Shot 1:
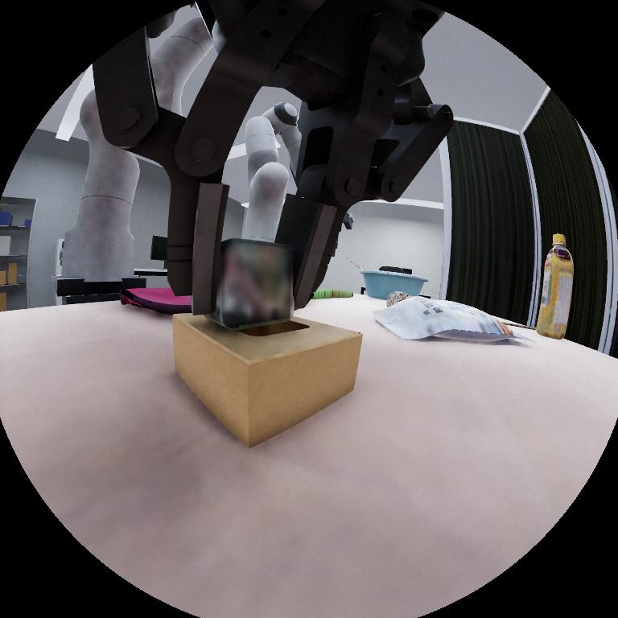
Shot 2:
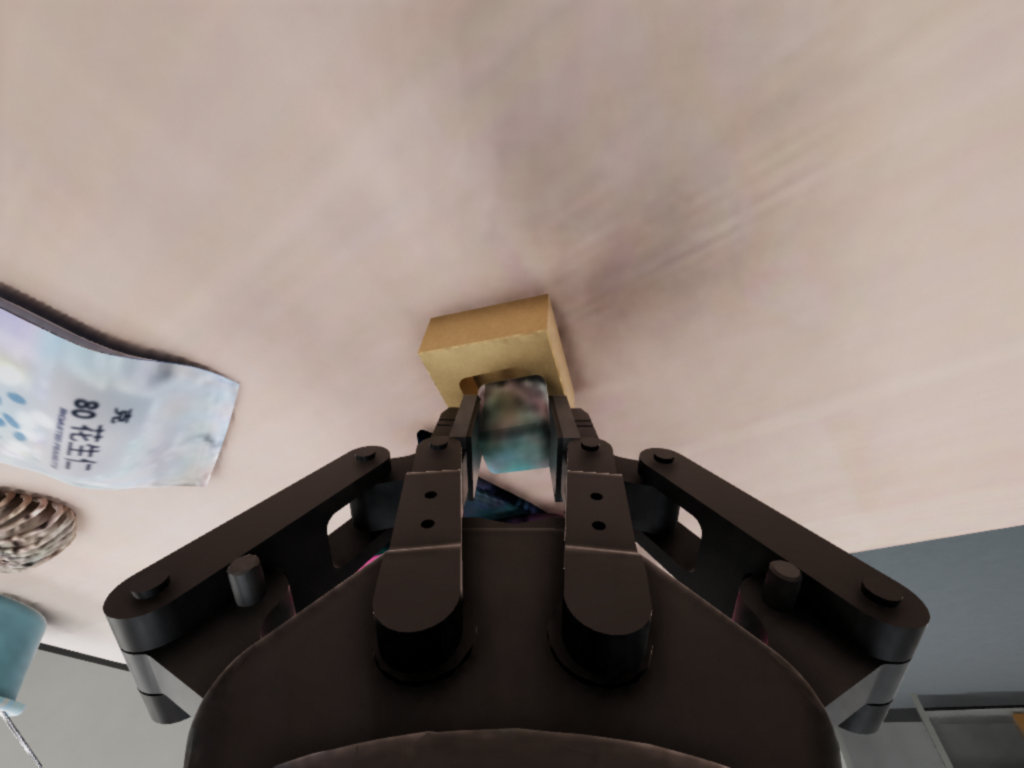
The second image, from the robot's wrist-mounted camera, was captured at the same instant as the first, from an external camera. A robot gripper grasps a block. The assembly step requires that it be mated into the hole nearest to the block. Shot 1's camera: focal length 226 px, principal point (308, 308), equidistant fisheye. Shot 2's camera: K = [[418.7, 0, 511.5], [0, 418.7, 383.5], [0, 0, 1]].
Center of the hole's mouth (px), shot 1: (260, 322)
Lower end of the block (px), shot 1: (246, 320)
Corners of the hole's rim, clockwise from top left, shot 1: (207, 317), (265, 313), (317, 327), (253, 337)
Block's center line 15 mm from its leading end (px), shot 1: (246, 275)
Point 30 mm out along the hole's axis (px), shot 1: (268, 237)
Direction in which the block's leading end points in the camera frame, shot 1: [-0.03, 0.99, 0.14]
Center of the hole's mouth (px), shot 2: (500, 398)
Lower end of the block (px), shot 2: (516, 399)
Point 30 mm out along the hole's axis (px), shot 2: (492, 461)
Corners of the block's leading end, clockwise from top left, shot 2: (477, 379), (542, 371), (551, 417), (492, 423)
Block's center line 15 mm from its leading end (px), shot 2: (515, 429)
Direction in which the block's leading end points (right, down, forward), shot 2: [0.01, -0.71, 0.71]
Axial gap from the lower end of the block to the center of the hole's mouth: 1.2 mm
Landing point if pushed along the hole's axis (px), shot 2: (516, 397)
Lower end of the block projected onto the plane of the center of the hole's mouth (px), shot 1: (245, 323)
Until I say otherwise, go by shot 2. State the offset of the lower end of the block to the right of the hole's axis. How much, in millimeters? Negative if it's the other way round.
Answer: +5.9
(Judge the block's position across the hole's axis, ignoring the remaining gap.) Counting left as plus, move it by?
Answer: 5.9 mm
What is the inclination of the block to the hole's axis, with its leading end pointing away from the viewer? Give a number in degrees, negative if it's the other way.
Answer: -1
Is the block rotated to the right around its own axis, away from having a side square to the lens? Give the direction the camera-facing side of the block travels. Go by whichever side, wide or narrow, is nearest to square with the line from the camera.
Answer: No
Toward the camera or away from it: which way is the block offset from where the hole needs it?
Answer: Toward
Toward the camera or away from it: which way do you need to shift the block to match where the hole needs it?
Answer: Away
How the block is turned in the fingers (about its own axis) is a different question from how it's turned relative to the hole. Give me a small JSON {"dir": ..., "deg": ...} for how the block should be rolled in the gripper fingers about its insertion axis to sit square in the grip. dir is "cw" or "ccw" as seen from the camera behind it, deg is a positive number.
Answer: {"dir": "cw", "deg": 11}
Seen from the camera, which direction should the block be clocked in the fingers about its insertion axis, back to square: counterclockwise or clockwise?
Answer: clockwise
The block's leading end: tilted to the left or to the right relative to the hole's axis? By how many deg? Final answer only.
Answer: 4° left
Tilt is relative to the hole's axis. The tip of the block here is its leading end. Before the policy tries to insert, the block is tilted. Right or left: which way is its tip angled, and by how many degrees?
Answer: Left, 4 degrees
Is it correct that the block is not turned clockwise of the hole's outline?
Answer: No
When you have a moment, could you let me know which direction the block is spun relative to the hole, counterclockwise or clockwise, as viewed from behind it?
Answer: Clockwise
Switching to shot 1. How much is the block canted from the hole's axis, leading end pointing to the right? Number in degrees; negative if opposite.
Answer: +4
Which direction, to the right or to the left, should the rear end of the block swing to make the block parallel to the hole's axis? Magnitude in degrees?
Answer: 4° right
